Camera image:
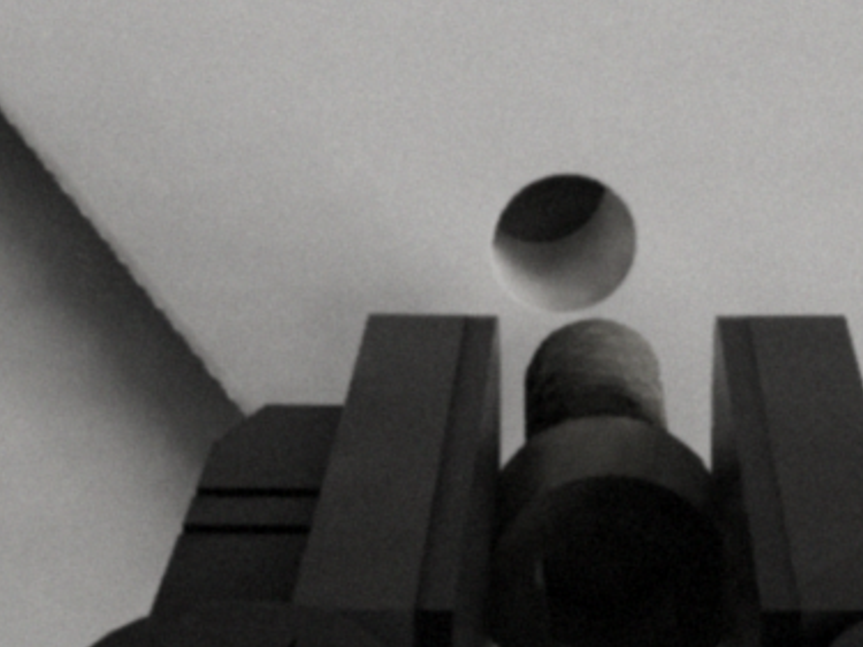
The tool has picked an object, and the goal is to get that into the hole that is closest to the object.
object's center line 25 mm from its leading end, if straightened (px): (653,560)
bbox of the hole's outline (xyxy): [493, 176, 634, 312]
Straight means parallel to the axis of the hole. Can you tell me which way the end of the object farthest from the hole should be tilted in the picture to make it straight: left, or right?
Right
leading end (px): (593,383)
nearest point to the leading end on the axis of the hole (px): (587,310)
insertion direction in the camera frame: [-0.14, -0.17, 0.98]
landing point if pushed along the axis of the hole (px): (569,312)
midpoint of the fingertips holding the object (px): (606,545)
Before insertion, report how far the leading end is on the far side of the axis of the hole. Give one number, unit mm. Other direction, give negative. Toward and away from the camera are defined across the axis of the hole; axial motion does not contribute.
4.4
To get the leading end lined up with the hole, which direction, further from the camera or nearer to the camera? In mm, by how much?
nearer, 4.4 mm
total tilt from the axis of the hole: 6°
